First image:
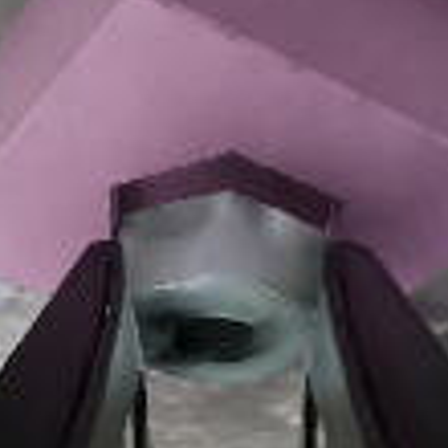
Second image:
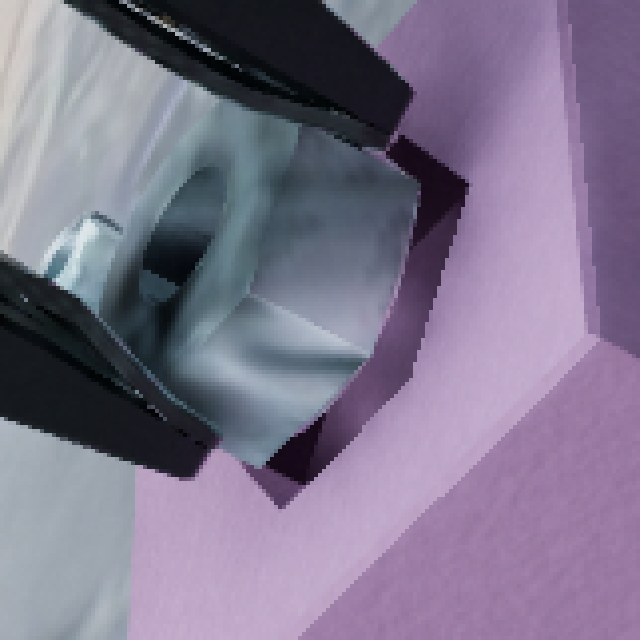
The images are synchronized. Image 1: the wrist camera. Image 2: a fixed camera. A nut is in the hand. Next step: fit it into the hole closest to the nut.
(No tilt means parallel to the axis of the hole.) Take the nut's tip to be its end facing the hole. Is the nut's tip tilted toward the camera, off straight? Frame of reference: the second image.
No.
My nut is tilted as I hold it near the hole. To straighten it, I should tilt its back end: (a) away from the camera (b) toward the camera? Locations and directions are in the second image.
a
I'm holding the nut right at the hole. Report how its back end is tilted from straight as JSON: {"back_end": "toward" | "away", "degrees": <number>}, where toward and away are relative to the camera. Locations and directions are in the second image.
{"back_end": "toward", "degrees": 2}
